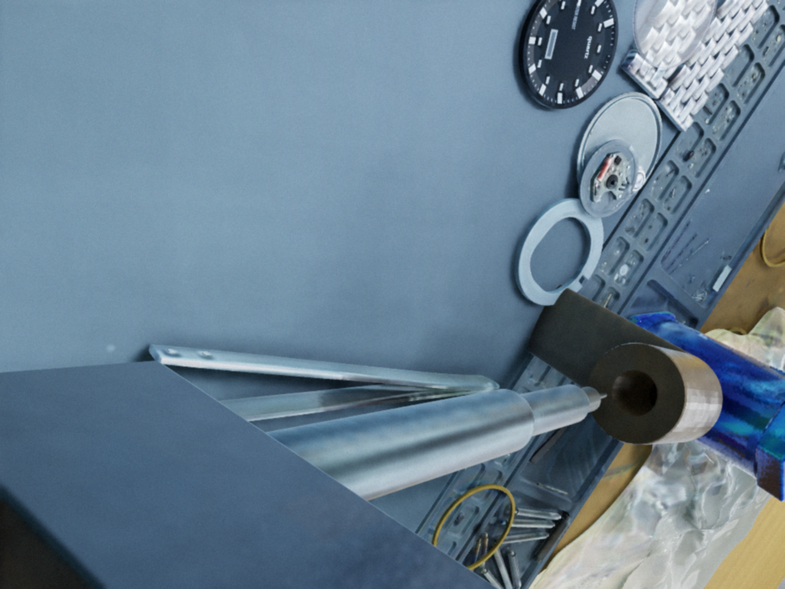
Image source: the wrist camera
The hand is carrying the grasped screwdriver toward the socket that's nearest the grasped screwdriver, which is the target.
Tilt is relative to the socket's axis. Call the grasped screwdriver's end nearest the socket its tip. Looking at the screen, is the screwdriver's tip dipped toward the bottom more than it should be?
No
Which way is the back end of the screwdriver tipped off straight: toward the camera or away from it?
The back end is tipped toward the camera.
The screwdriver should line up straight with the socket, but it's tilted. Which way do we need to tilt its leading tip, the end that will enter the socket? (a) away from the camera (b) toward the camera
b
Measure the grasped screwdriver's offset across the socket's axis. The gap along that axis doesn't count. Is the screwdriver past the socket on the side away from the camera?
Yes
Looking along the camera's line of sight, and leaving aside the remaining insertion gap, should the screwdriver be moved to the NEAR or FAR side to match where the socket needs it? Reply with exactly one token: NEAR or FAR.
NEAR
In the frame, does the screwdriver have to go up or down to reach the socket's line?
It has to go up in the frame.
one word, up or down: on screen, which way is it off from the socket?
down
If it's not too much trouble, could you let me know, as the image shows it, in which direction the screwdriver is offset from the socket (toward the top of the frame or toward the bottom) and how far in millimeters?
Toward the bottom of the frame, 0.9 mm
